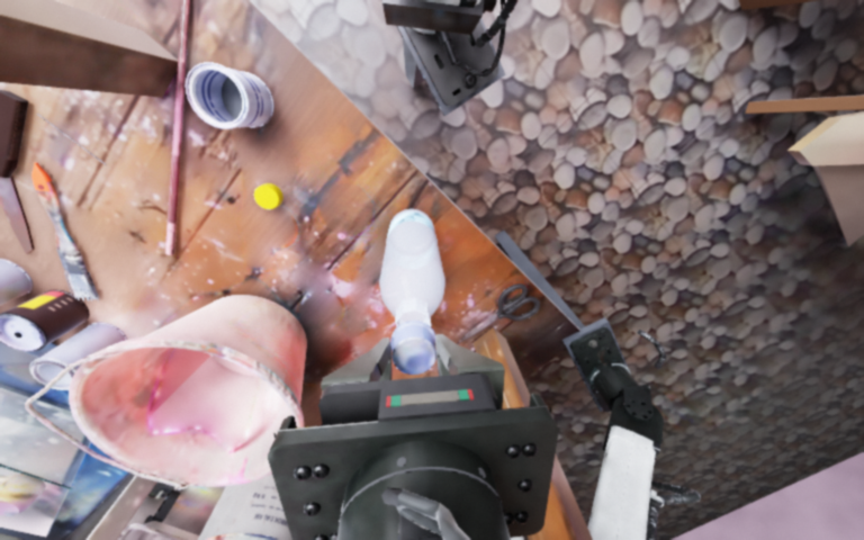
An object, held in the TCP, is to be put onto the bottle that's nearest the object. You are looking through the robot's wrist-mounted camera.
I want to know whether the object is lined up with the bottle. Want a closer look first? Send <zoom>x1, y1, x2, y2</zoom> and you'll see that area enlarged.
<zoom>340, 270, 460, 390</zoom>
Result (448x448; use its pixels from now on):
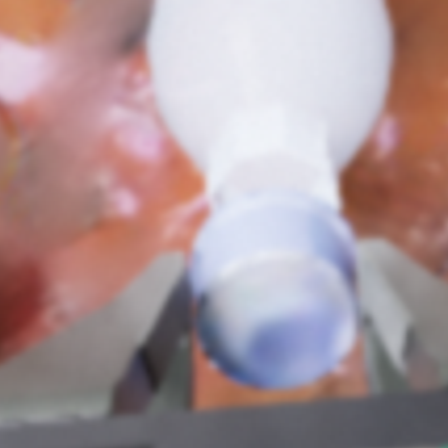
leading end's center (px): (275, 262)
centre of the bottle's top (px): (273, 201)
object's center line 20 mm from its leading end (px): (278, 324)
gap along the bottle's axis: 12.4 mm
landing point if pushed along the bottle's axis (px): (274, 223)

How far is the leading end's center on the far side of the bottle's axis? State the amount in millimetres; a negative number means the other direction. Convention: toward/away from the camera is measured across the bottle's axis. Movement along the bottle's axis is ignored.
5.7

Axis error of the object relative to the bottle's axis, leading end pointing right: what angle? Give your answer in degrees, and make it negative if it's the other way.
-1
